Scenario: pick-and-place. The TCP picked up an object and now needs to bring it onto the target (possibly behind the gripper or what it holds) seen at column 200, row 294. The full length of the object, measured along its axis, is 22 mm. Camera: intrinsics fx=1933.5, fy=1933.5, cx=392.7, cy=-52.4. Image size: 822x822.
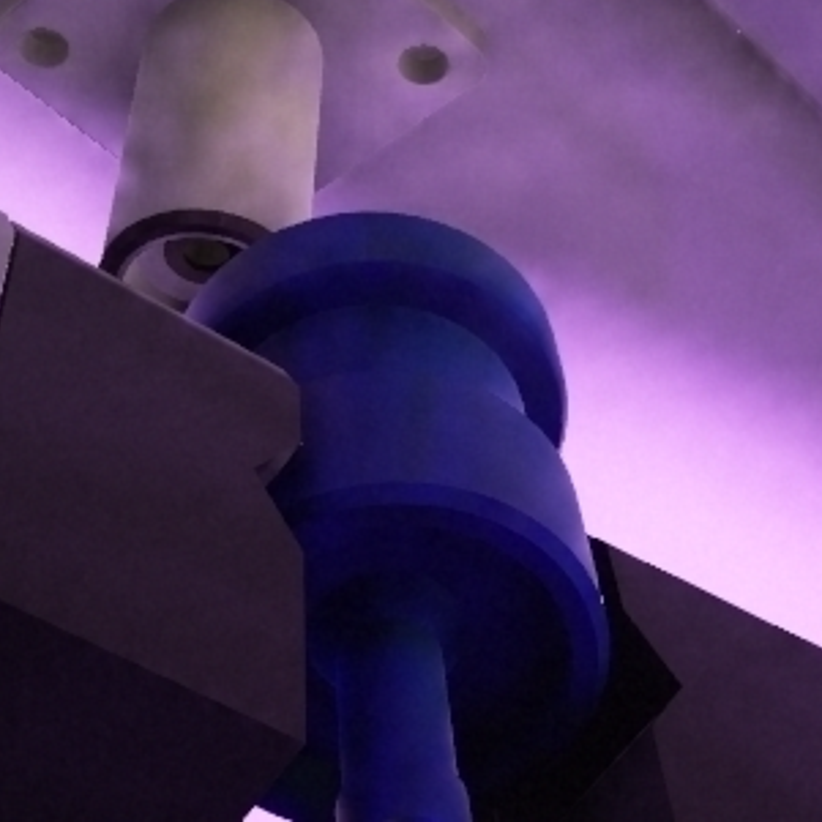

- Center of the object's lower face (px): (363, 375)
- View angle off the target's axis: 47°
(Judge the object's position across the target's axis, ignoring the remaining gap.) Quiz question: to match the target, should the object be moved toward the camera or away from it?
Away from it
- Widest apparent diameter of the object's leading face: 390 px
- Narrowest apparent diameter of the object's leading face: 328 px
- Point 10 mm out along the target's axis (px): (172, 500)
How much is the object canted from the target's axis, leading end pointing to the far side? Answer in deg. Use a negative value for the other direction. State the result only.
15
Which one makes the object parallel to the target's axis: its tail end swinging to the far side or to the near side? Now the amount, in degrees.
15° to the far side
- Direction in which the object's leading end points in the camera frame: [-0.07, -0.37, 0.93]
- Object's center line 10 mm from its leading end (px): (380, 563)
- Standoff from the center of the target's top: 7.8 mm
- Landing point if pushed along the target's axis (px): (369, 220)
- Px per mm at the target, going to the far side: 17.5
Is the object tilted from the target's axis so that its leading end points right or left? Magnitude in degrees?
4° left
